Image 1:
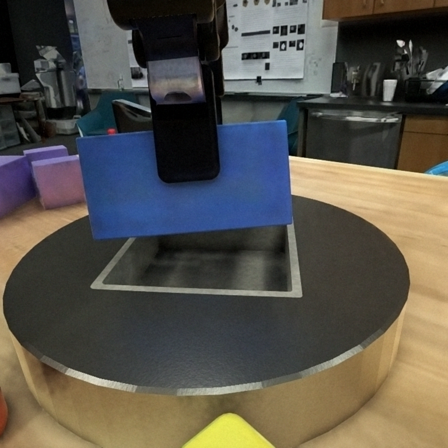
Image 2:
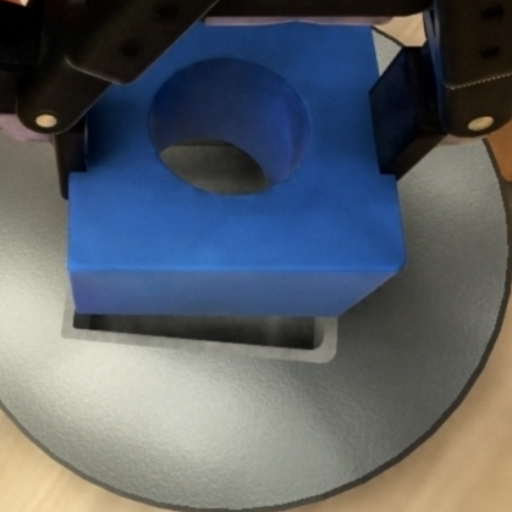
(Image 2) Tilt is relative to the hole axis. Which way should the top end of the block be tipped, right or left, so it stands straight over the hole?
It should be tipped left.

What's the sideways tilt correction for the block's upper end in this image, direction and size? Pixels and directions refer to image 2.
Left, 11°

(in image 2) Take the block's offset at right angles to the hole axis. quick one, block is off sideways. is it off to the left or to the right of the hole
to the right

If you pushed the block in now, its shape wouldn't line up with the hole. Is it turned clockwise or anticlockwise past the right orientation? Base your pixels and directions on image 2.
It's turned anticlockwise past it.

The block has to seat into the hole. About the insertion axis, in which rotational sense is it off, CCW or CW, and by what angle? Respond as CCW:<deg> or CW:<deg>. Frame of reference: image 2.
CCW:7

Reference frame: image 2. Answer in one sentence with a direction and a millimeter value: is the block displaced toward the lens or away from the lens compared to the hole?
It is displaced 3 mm away from the lens.

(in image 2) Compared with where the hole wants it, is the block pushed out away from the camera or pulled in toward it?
Pushed out

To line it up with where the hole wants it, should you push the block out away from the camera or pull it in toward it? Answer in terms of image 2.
Pull in

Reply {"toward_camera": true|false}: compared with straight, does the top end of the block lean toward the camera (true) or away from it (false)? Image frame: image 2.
{"toward_camera": false}
